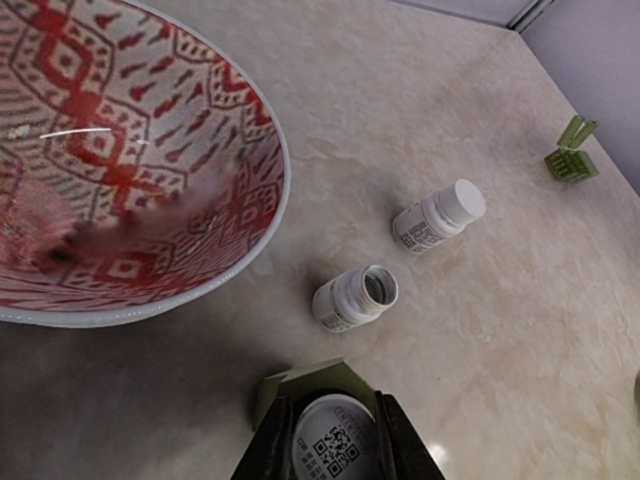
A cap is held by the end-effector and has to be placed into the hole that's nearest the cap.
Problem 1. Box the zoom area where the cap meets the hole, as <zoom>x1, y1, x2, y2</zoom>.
<zoom>270, 300, 450, 480</zoom>
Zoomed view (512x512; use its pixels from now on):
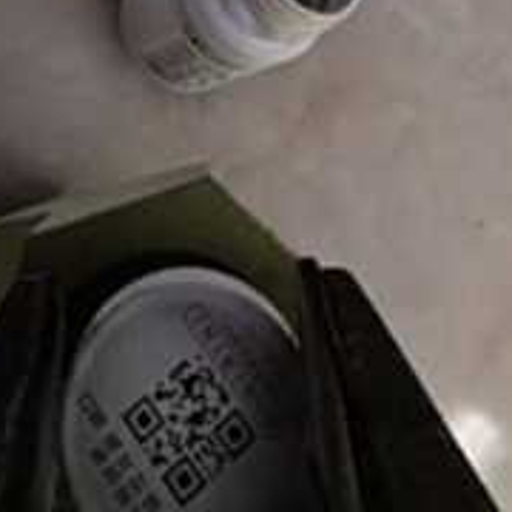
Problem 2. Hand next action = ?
Swing the cap's back end 5.4° down in the image, pivoting on its leading end. Move the cap 2 mm left. Then push it straight in.
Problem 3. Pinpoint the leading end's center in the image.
(190, 403)
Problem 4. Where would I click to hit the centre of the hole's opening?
(169, 390)
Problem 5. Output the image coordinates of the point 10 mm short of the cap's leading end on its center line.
(189, 423)
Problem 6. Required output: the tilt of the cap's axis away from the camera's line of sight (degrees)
9.6
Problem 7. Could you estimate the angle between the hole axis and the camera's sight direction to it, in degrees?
14.4
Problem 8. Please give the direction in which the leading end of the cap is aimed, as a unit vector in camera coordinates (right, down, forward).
[0.06, 0.37, 0.93]
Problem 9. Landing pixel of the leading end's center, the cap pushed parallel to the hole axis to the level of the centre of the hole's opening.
(189, 393)
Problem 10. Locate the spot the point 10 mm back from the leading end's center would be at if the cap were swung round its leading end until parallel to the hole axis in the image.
(191, 434)
